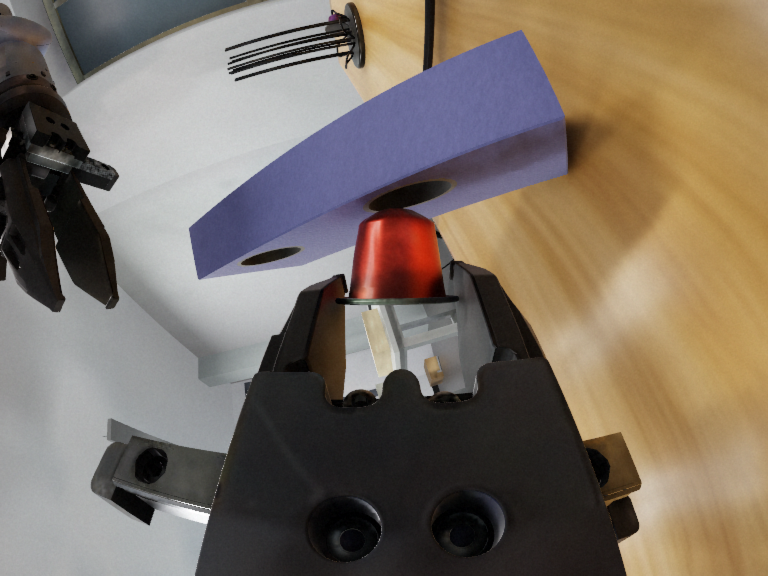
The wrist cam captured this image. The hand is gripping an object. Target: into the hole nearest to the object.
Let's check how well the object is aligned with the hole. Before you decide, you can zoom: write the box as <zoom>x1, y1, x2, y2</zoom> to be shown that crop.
<zoom>300, 90, 550, 340</zoom>
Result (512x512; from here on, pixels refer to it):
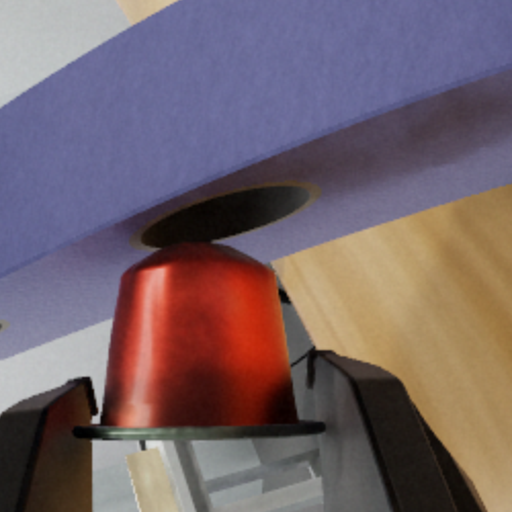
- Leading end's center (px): (195, 250)
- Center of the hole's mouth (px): (225, 218)
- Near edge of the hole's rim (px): (222, 195)
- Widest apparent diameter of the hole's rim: 176 px
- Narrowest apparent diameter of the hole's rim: 41 px
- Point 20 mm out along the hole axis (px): (260, 341)
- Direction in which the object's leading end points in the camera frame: [-0.02, -1.00, 0.00]
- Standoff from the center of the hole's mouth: 4.6 mm
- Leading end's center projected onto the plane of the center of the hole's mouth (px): (187, 222)
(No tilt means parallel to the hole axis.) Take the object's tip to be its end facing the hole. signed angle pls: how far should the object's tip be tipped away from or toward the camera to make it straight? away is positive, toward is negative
-2°
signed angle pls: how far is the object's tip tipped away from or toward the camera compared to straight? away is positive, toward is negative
+2°
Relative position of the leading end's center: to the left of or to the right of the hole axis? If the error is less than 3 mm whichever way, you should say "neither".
Left
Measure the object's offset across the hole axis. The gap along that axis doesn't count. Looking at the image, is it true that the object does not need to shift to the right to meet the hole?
No
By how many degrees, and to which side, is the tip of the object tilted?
14° to the right
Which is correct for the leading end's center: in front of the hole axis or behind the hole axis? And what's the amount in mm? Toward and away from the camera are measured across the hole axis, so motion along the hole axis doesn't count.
4.6 mm in front
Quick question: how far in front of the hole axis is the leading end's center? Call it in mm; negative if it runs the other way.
4.6
